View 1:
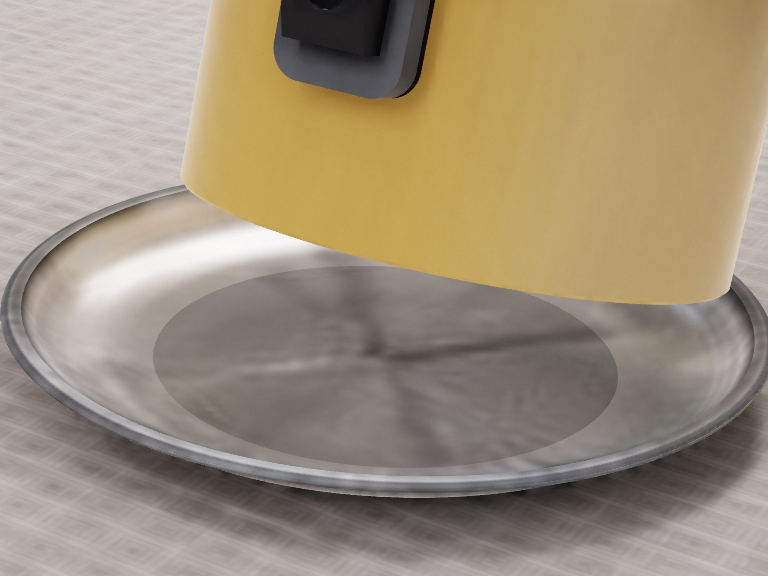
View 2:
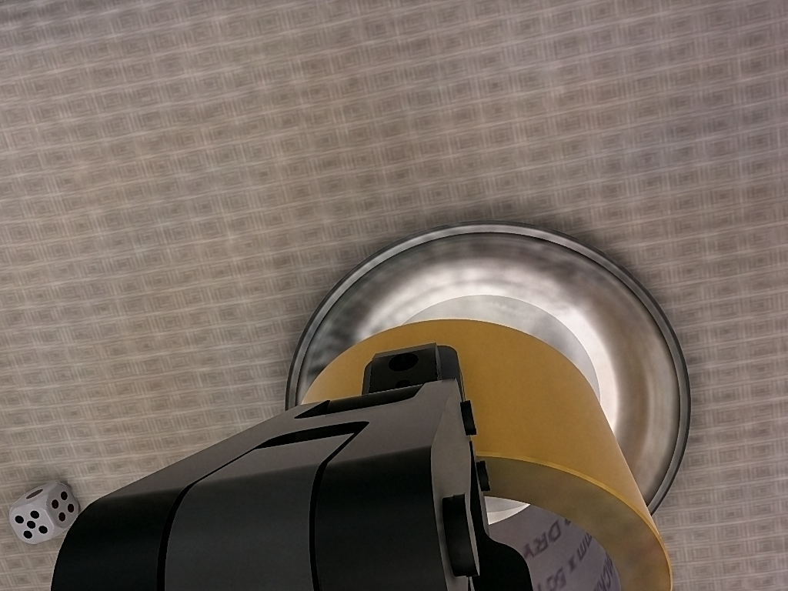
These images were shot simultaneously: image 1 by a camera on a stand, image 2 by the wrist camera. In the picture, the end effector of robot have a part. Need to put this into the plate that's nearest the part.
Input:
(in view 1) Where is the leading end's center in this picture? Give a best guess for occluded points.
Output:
(454, 228)
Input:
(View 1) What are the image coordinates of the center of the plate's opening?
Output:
(389, 299)
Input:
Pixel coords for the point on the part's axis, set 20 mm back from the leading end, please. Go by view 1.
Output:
(477, 116)
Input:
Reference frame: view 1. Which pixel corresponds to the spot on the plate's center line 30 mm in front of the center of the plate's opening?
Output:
(397, 143)
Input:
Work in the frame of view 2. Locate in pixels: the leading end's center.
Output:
(447, 449)
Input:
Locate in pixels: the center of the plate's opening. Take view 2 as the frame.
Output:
(483, 422)
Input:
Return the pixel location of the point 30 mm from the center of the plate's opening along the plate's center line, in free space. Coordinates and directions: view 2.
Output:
(493, 467)
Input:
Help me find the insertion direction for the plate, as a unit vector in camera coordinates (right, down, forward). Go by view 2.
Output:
[0.06, -0.23, 0.97]
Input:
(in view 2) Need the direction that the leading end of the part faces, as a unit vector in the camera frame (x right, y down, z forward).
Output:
[0.03, -0.47, 0.88]
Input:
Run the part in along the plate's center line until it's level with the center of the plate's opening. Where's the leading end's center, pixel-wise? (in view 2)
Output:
(446, 425)
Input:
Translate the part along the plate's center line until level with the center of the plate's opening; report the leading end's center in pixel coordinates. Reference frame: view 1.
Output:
(448, 319)
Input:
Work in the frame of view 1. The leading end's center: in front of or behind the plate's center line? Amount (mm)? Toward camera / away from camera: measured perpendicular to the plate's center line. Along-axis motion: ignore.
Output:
In front, 7.2 mm
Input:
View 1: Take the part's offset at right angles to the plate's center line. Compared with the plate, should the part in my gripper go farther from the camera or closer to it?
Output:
It should go farther from the camera.
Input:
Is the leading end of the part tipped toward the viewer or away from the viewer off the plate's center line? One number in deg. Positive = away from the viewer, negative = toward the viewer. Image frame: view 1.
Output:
-12.4
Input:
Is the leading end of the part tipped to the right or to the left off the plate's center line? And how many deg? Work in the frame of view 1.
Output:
Left, 7.9 degrees
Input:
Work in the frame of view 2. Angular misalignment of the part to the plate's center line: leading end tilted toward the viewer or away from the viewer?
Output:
Toward
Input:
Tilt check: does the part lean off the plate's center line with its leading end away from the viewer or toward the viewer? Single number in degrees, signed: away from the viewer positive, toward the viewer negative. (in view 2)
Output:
-14.7
